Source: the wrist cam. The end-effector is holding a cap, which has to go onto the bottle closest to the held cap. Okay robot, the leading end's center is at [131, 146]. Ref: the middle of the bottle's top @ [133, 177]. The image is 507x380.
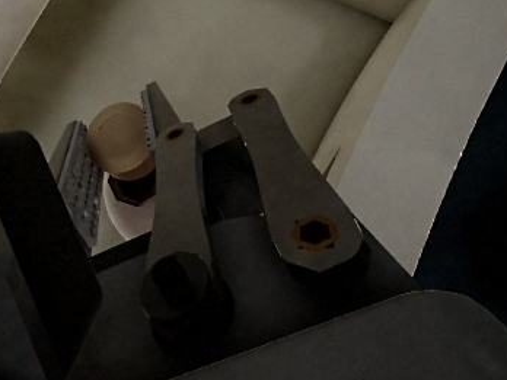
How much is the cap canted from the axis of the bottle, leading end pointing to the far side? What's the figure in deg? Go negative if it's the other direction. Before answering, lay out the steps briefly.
Leading end at [131, 146]
10 mm back along its center line: [122, 139]
If it were straight, that would be at [123, 142]
The difference has a component of 2.1 px to the far side
At about 2.34 px/mm, that's 2.1 / 2.34 = 0.9 mm
Its rear end leans asin(0.9 / 10) = 5° that way, so its leading end points to the near side
So: -5

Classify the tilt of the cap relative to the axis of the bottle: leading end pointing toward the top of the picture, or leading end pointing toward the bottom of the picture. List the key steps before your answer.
Leading end at [131, 146]
10 mm back along its center line: [122, 139]
If it were straight, that would be at [123, 142]
The difference has a component of 2.8 px toward the top of the picture
At about 2.51 px/mm, that's 2.8 / 2.51 = 1.1 mm
Its rear end leans asin(1.1 / 10) = 6° that way, so its leading end points toward the bottom of the picture
So: down
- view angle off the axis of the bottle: 17°
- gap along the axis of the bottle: 7.7 mm
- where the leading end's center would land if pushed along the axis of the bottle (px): [136, 148]
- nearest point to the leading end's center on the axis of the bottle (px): [127, 176]
